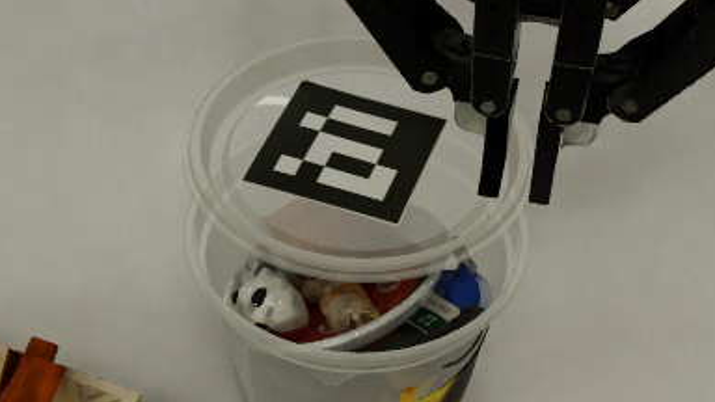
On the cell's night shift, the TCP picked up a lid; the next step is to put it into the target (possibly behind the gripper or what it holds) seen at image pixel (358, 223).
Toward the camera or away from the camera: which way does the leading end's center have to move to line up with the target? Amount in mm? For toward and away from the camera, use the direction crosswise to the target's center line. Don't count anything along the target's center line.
toward, 24 mm
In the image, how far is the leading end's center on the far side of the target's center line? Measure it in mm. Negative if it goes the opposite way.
24
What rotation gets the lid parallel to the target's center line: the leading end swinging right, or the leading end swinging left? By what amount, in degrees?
right, 0.4°
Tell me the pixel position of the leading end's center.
(360, 160)
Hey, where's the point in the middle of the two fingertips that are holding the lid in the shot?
(516, 181)
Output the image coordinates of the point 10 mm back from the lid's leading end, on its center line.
(361, 139)
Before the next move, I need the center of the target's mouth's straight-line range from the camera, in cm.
39.6 cm
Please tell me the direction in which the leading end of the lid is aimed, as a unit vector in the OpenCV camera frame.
[-0.06, 0.68, 0.73]
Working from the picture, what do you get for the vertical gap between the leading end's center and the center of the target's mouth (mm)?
7 mm
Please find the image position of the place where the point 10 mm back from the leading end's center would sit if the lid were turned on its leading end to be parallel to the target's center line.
(360, 138)
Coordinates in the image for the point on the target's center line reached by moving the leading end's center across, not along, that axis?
(358, 208)
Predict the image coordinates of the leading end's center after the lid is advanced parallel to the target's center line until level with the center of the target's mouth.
(359, 175)
